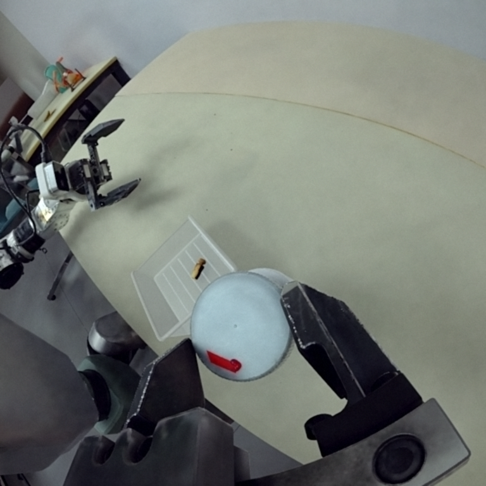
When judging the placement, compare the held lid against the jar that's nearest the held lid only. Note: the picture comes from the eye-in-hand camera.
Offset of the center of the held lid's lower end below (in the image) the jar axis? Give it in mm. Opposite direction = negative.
11.2

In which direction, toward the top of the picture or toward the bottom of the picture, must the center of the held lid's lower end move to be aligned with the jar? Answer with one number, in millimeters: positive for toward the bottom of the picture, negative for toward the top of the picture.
-11.2

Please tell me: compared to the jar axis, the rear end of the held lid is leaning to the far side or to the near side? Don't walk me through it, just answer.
far side

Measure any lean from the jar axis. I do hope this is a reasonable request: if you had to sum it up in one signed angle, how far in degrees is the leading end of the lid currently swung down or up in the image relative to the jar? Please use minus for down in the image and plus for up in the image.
+3.4°

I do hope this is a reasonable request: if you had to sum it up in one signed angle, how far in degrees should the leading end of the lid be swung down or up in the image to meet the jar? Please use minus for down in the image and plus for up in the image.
-3.4°

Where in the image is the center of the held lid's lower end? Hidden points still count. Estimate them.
(244, 326)

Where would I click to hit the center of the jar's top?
(258, 307)

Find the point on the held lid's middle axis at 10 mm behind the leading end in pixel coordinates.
(234, 326)

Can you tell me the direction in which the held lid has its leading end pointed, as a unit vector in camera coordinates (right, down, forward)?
[0.41, 0.32, 0.86]

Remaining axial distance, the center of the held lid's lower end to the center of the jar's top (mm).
17.0 mm

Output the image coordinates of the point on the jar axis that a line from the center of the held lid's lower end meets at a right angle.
(249, 303)

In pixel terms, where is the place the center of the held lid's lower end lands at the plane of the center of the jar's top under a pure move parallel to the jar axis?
(254, 328)
